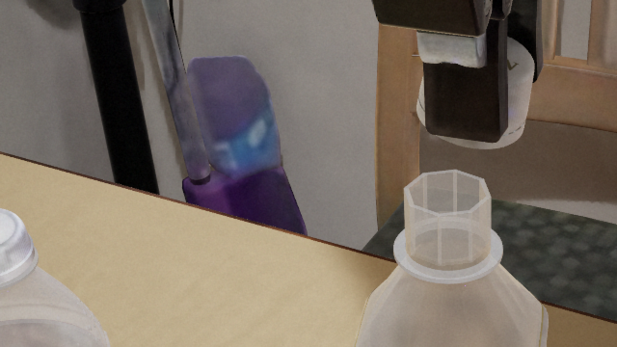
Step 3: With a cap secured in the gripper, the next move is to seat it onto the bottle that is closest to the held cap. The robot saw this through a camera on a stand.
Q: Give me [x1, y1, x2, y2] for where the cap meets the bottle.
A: [397, 10, 617, 230]
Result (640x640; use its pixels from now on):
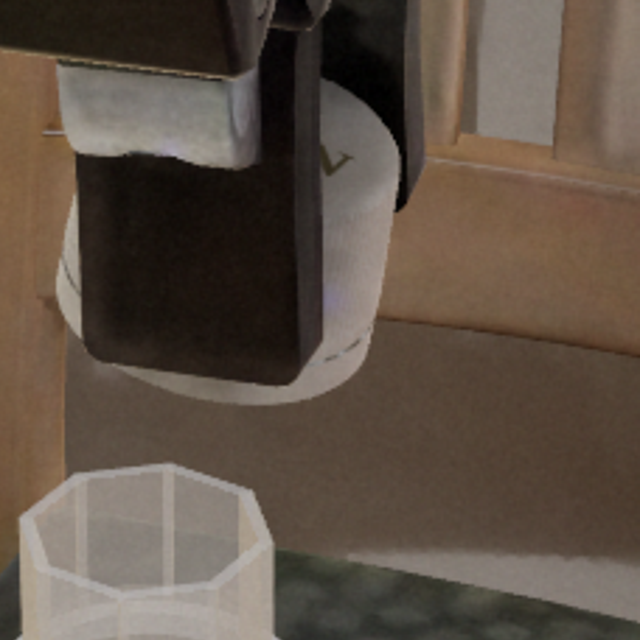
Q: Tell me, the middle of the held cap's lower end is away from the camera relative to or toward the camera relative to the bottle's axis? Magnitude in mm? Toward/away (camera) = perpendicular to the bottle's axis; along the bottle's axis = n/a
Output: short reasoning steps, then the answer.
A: Lower end at [212, 312], bottle at [145, 530]
Gap along the axis ≈ 26.4 mm
Pushed straight on, it lands at [213, 539]
Its miss has a component of 9.3 px toward the camera
Scale that way ≈ 5.38 px/mm
Offset = 9.3 / 5.38 = 1.7 mm
Answer: toward, 1.7 mm
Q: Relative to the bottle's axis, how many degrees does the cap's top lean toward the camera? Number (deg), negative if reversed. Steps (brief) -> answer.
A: If it were straight, the cap would be seen about 60° from end-on
It's seen about 58° from end-on
Its top leans 60 - 58 = 2° toward the camera, so its lower end points away from the camera
Answer: 2
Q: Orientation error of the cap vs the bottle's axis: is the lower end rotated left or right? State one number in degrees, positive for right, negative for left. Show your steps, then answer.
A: Lower end at [212, 312]
10 mm back along its center line: [231, 226]
If it were straight, that would be at [211, 222]
The difference has a component of 19.6 px right
At about 10.44 px/mm, that's 19.6 / 10.44 = 1.9 mm
Its top leans asin(1.9 / 10) = 11° that way, so its lower end points left
Answer: -11
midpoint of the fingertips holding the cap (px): [257, 272]
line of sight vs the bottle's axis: 57°
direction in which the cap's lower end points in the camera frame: [-0.13, 0.81, 0.58]
